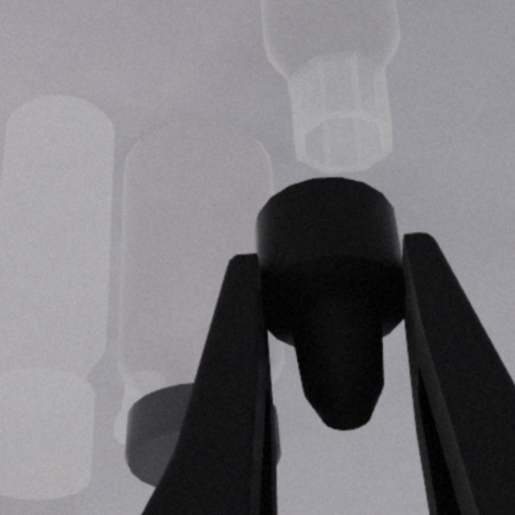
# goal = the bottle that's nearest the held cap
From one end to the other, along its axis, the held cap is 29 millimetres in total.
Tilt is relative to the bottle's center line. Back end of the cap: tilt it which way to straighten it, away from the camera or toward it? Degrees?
Away from the camera, 8.2°
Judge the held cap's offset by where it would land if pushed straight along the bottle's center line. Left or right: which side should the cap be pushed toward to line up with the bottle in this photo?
right
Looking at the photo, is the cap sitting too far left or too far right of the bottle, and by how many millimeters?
Too far left, 3.5 mm
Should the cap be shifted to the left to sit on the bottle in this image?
No
